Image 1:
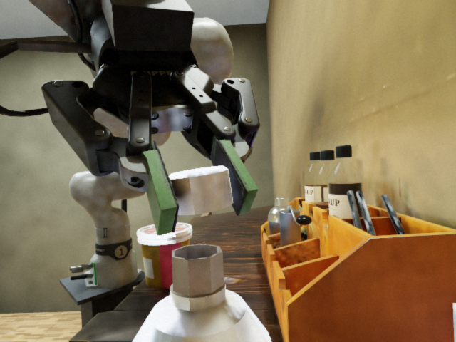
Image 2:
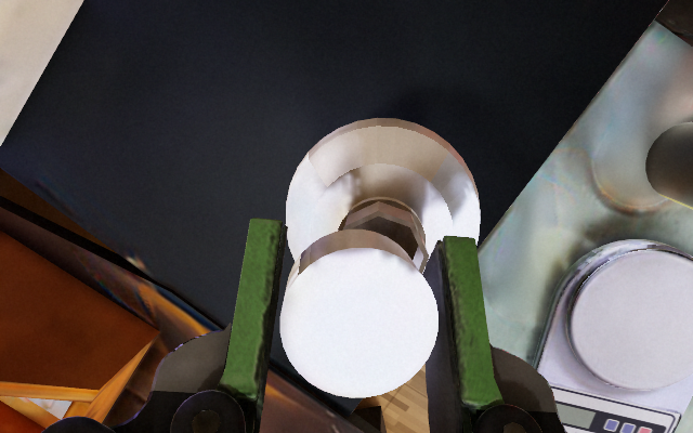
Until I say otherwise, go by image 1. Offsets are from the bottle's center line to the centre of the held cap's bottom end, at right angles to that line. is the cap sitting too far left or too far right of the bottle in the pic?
too far right
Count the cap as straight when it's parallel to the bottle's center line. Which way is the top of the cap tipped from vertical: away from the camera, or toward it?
toward
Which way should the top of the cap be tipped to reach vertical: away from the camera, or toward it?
away
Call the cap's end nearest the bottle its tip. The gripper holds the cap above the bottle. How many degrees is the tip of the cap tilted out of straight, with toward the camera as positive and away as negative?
-3.4°
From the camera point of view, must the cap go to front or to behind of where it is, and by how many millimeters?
To front, 5 mm
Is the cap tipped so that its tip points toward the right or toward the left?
Its tip points toward the right.
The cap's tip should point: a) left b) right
a
